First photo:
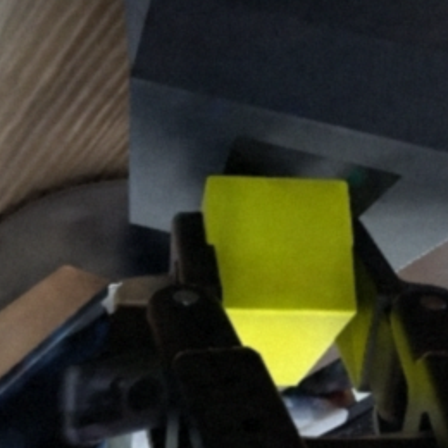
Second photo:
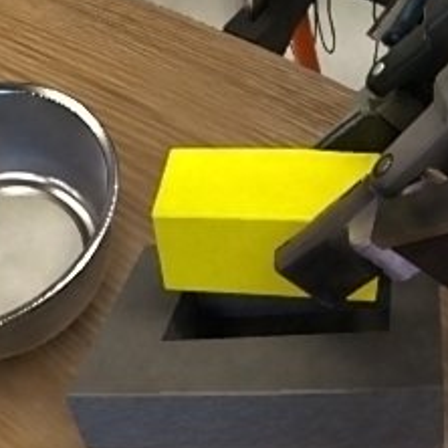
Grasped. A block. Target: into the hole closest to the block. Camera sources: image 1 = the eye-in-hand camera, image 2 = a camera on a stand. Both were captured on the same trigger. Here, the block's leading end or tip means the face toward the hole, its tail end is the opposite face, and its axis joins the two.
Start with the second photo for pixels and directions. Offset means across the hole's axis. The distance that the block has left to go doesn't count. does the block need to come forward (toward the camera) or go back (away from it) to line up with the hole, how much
forward, 5.9 mm
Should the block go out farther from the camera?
No
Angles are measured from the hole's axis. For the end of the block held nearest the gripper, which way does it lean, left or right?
right
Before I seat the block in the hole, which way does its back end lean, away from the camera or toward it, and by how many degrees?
Toward the camera, by 14 degrees.
